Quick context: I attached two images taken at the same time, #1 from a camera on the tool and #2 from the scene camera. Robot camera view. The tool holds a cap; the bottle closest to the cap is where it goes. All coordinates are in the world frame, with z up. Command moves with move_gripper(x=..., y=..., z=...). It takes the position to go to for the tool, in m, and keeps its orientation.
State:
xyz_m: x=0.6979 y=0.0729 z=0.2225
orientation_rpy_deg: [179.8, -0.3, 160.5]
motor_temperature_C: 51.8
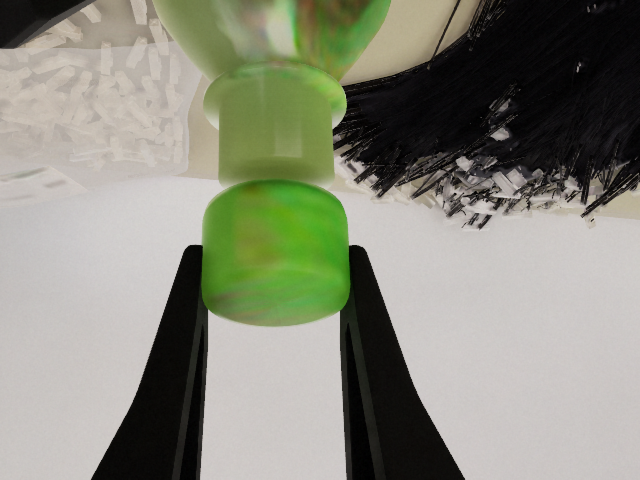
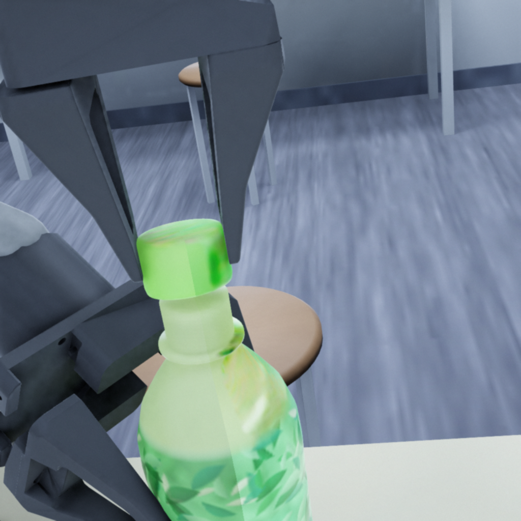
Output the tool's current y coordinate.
0.0729
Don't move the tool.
move_gripper(x=0.6979, y=0.0729, z=0.2225)
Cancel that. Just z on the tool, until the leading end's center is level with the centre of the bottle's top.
move_gripper(x=0.6979, y=0.0729, z=0.2152)
